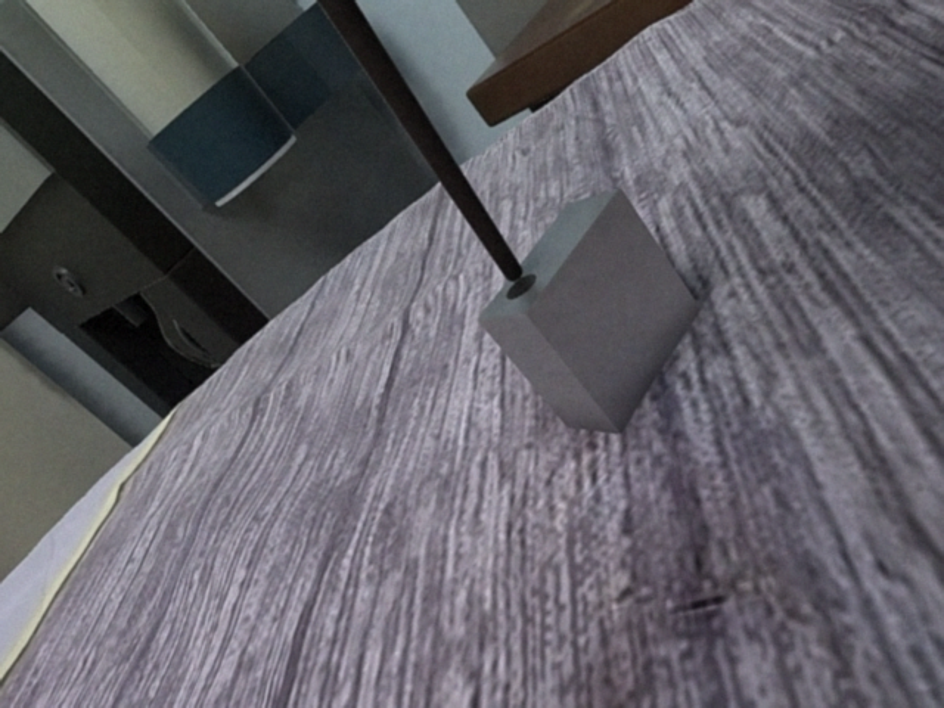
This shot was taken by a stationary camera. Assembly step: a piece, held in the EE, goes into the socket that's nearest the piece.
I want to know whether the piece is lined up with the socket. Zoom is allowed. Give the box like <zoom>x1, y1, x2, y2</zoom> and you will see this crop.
<zoom>410, 170, 570, 330</zoom>
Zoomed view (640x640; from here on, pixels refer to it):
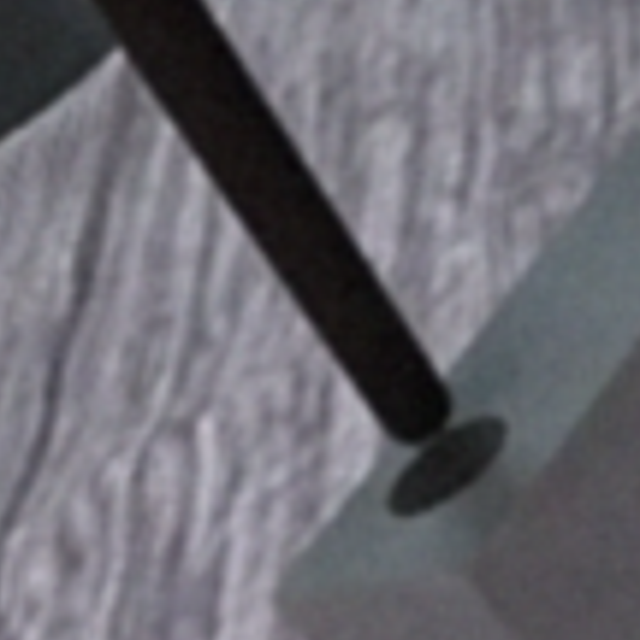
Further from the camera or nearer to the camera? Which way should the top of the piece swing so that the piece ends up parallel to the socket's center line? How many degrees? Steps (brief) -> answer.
If it were straight, the piece would be seen about 68° from end-on
It's seen about 70° from end-on
Its top leans 70 - 68 = 2° further from the camera, so its leading end points nearer to the camera
=> 2° nearer
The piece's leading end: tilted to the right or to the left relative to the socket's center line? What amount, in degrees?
5° left
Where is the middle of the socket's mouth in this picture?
(446, 466)
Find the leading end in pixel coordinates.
(428, 428)
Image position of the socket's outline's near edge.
(464, 488)
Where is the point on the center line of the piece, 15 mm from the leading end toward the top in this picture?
(263, 178)
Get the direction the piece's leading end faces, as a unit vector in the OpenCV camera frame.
[0.54, 0.75, 0.39]
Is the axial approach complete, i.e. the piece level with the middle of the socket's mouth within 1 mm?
Yes
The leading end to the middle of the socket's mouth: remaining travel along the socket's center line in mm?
0.8 mm
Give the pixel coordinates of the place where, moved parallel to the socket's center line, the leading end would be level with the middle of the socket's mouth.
(437, 440)
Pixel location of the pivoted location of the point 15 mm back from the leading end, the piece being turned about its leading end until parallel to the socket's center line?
(244, 195)
